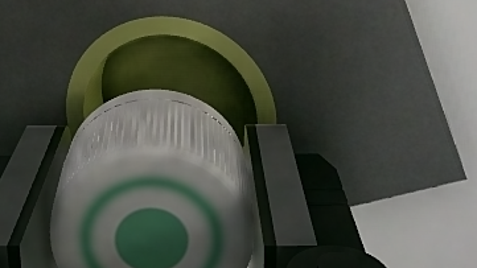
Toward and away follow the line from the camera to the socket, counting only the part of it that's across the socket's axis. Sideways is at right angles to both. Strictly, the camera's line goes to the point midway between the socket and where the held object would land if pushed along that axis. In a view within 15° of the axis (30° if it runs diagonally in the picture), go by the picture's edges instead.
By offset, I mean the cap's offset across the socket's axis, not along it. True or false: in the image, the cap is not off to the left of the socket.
True
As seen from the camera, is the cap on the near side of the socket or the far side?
far
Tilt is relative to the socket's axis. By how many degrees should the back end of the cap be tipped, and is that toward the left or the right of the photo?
10°, toward the left.
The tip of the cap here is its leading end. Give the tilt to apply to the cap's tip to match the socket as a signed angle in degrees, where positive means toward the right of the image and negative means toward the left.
+10°
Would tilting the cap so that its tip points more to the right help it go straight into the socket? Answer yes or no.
yes
